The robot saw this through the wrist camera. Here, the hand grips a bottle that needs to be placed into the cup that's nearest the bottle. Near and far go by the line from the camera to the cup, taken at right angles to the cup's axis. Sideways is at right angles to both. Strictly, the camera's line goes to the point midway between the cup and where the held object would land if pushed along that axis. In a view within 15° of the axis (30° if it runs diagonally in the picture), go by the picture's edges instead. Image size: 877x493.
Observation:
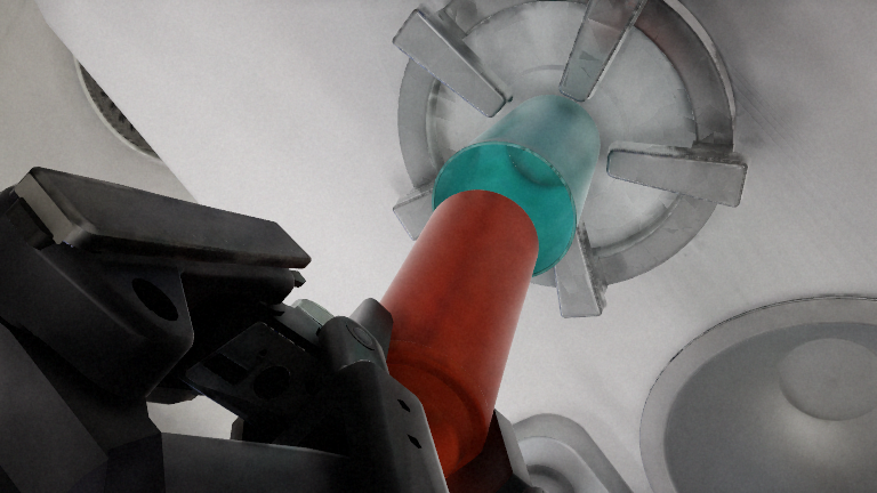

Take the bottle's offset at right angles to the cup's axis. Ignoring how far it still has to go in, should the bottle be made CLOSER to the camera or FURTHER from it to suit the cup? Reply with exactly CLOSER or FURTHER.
CLOSER
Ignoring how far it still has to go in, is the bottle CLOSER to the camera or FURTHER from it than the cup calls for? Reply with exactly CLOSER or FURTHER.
FURTHER
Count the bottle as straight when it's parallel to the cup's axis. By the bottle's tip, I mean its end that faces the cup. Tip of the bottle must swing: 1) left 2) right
2
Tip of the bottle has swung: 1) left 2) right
1
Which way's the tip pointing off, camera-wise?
Away from the camera.
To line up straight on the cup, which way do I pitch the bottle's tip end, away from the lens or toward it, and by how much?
Toward the lens, 4.1°
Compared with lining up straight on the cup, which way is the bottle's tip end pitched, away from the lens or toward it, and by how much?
Away from the lens, 4.1°
